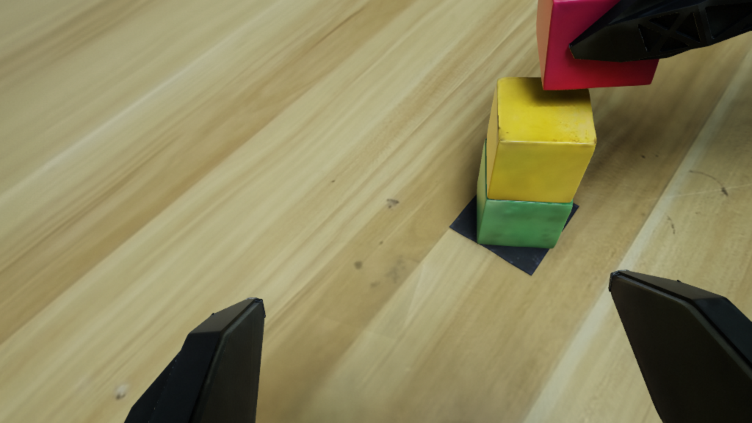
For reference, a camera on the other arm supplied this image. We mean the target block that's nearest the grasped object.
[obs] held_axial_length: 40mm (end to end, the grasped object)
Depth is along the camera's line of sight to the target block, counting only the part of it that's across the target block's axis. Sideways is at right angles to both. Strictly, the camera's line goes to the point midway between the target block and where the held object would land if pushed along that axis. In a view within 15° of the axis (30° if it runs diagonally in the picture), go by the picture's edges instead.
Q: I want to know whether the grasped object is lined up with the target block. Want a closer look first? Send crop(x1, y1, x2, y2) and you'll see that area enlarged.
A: crop(462, 0, 752, 290)
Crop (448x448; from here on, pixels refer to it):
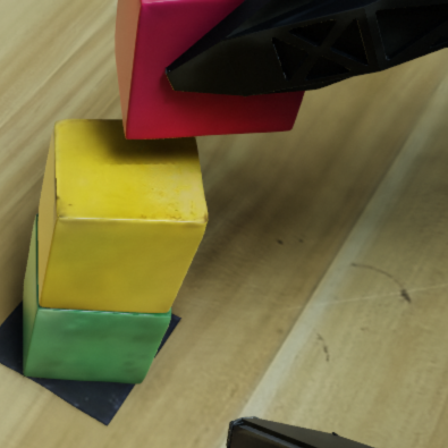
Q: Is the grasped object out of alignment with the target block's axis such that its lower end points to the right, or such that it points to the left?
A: right
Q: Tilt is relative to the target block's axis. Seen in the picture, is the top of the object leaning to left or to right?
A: left
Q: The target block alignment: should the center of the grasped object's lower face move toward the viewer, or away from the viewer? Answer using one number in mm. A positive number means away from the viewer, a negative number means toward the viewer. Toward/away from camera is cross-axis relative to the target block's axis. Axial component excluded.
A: -21.2
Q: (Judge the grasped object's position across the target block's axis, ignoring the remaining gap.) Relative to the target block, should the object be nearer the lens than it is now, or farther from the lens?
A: Nearer
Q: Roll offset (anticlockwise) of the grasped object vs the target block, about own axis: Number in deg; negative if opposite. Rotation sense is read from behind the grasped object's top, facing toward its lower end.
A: 0
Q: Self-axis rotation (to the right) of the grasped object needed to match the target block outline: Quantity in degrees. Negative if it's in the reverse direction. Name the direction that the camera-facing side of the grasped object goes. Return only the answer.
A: 0
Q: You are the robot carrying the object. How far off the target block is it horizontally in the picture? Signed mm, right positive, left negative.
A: +10.4 mm
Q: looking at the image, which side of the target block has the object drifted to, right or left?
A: right
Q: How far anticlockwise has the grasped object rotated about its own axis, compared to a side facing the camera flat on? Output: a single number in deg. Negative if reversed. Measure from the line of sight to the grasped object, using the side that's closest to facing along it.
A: 14
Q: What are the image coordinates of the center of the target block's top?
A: (127, 166)
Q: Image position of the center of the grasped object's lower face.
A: (196, 86)
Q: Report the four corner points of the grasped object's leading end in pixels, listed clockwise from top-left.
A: (113, 46), (263, 34), (292, 132), (124, 142)
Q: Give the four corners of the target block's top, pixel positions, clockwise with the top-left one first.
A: (52, 115), (193, 119), (213, 223), (56, 218)
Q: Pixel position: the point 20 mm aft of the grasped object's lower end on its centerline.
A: (209, 19)
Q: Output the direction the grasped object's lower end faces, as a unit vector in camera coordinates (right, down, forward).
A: [0.17, 0.58, 0.80]
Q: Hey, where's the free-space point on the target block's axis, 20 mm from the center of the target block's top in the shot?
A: (145, 106)
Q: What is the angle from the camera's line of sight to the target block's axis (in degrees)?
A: 48°
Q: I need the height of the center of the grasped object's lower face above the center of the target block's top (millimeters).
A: 12.9 mm
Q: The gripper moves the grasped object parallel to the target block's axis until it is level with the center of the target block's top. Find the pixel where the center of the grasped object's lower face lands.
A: (183, 124)
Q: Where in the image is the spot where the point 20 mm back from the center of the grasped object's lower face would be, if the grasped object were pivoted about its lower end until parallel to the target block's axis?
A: (219, 19)
